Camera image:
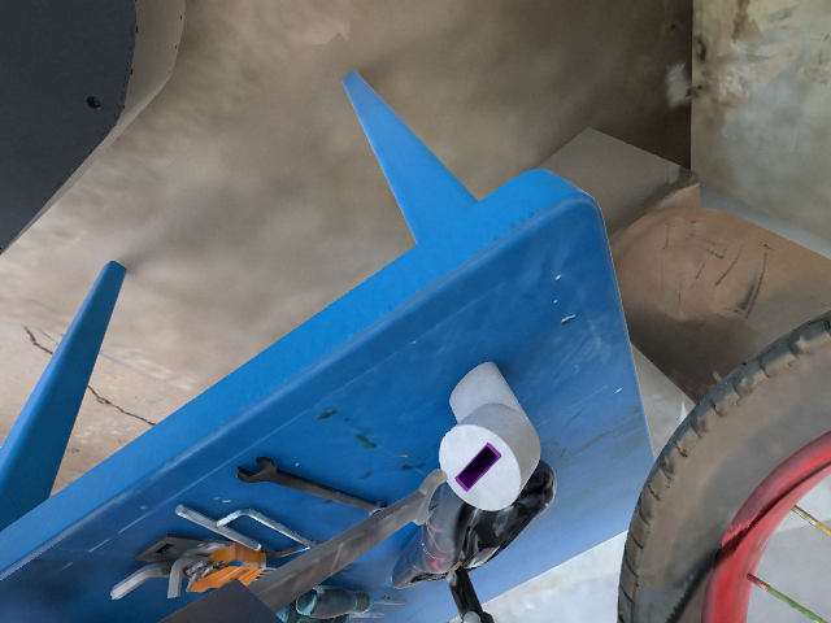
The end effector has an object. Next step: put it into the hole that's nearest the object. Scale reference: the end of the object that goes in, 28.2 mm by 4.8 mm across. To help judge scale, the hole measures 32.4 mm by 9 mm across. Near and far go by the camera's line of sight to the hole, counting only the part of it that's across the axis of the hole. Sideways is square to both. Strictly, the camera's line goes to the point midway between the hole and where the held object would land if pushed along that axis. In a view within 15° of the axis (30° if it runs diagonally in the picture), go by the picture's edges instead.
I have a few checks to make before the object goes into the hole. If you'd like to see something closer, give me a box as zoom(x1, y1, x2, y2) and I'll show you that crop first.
zoom(310, 343, 590, 623)
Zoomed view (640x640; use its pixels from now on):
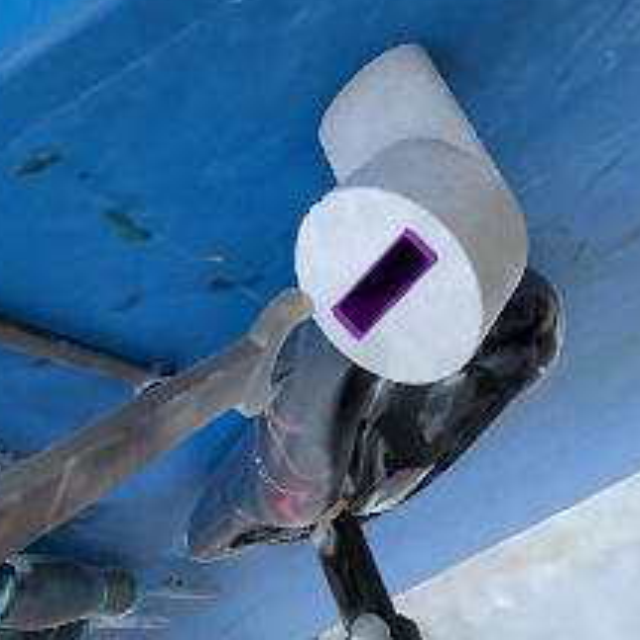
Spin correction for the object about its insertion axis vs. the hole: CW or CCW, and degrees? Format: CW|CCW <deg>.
CW 21
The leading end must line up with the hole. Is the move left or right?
right
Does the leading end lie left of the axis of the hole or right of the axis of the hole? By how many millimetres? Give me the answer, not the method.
6.6 mm left
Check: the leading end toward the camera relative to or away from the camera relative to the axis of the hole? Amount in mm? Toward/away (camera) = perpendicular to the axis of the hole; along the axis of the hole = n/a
6.1 mm away
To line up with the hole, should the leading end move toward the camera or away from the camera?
toward
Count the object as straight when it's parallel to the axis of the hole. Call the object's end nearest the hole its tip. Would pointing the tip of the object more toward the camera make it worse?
No
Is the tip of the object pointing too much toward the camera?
No
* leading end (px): [295, 336]
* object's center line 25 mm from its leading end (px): [246, 367]
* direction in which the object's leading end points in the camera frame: [0.47, 0.15, 0.87]
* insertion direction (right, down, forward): [0.56, -0.14, 0.82]
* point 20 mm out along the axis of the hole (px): [347, 325]
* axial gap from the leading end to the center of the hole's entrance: 29.0 mm
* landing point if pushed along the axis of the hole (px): [351, 279]
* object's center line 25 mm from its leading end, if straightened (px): [236, 398]
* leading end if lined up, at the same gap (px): [329, 345]
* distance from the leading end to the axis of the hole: 8.9 mm
